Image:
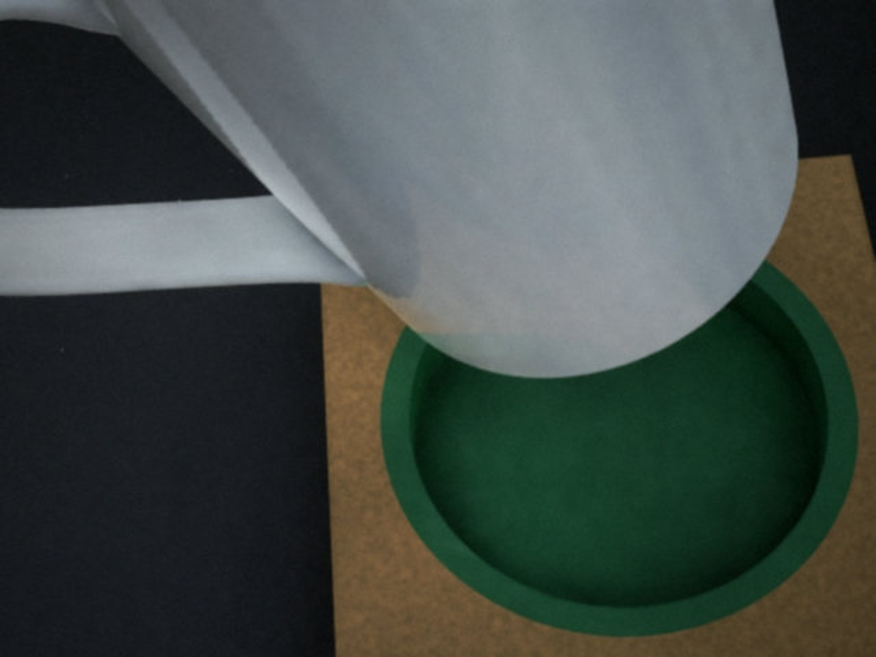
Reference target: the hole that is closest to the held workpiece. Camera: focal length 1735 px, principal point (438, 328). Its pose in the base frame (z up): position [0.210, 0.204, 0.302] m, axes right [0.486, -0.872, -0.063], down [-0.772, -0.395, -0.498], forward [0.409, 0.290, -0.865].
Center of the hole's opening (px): (616, 410)
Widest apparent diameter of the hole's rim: 419 px
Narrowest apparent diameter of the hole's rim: 368 px
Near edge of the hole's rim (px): (611, 608)
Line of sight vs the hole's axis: 27 deg
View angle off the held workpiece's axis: 37 deg
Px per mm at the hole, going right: 5.8
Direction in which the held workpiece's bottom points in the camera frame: [0.35, 0.46, 0.82]
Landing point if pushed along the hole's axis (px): (574, 325)
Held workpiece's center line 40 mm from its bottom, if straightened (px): (578, 14)
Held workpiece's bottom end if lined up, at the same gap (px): (624, 275)
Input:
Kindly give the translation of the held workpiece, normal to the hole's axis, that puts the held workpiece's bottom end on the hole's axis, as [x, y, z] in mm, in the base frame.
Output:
[-11.9, -14.1, 0.0]
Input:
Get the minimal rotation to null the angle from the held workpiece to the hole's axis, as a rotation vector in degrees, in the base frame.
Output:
[14, 9, 0]
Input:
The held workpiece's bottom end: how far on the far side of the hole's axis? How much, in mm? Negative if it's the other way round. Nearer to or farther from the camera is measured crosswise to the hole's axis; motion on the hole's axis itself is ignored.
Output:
16.8
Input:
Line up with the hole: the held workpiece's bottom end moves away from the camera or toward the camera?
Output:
Toward
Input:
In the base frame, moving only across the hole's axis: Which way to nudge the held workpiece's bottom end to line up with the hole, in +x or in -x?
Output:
-x
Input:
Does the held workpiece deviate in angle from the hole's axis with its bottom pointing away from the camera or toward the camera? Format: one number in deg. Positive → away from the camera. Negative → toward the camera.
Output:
2
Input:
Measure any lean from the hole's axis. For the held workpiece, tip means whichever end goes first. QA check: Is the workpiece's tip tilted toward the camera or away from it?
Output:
The tip is tilted 2° away from the camera.
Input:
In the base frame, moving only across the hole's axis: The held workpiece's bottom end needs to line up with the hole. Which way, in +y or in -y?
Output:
-y
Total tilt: 17 deg
